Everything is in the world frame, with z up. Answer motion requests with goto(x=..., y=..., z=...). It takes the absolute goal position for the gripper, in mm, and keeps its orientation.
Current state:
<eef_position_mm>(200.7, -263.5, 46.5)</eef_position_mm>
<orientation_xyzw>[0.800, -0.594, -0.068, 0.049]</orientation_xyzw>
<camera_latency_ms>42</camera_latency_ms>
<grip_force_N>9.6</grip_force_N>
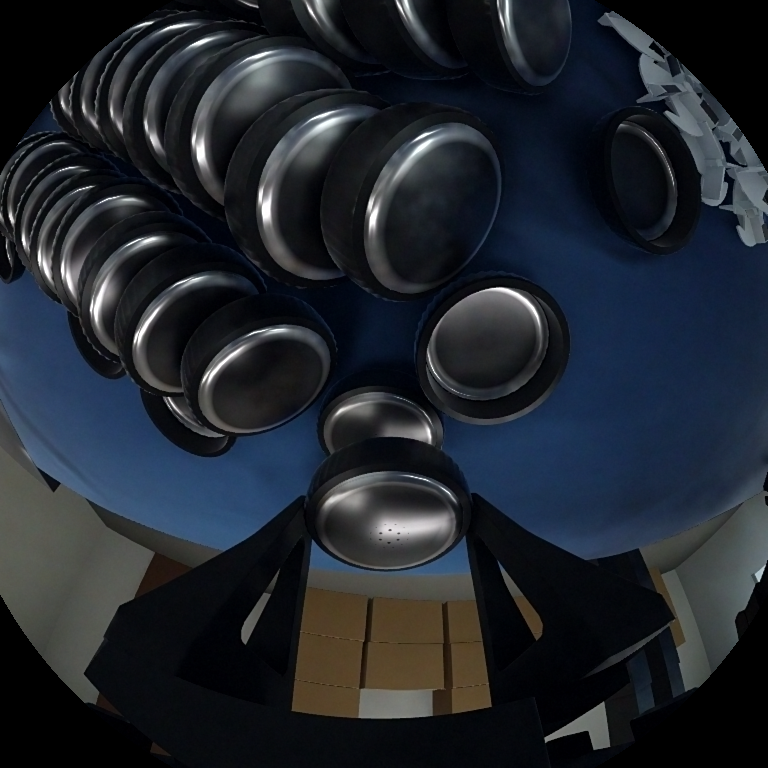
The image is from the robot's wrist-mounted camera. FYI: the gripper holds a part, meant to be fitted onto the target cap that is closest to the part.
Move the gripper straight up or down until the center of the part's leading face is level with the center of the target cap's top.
goto(x=200.7, y=-263.5, z=18.8)
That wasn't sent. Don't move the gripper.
goto(x=200.7, y=-263.5, z=46.5)
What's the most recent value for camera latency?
42 ms
